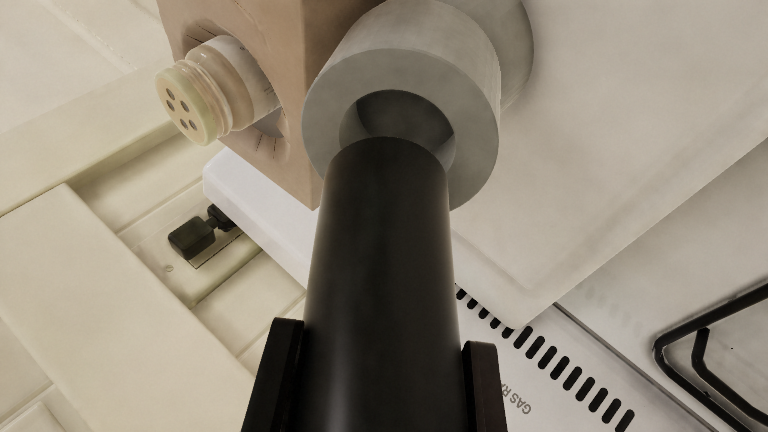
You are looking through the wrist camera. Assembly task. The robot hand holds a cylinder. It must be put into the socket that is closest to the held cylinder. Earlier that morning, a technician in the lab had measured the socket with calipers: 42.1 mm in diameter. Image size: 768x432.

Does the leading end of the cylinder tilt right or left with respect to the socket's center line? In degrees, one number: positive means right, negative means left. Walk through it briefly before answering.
Leading end at (385, 186)
50 mm back along its center line: (379, 310)
If it were straight, that would be at (348, 303)
The difference has a component of 31.4 px right
At about 3.88 px/mm, that's 31.4 / 3.88 = 8.1 mm
Its tail end leans asin(8.1 / 50) = 9° that way, so its leading end points left
Answer: -9
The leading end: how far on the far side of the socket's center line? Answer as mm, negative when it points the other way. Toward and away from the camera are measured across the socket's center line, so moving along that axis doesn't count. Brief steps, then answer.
Leading end at (385, 186), socket at (396, 144)
Gap along the axis ≈ 18.8 mm
Pushed straight in, it lands at (395, 155)
Its miss has a component of 10.7 px to the far side
Scale that way ≈ 2.32 px/mm
Offset = 10.7 / 2.32 = 4.6 mm
Answer: 4.6
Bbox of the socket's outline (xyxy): [339, 89, 455, 191]
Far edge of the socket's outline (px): (382, 188)
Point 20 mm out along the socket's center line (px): (385, 177)
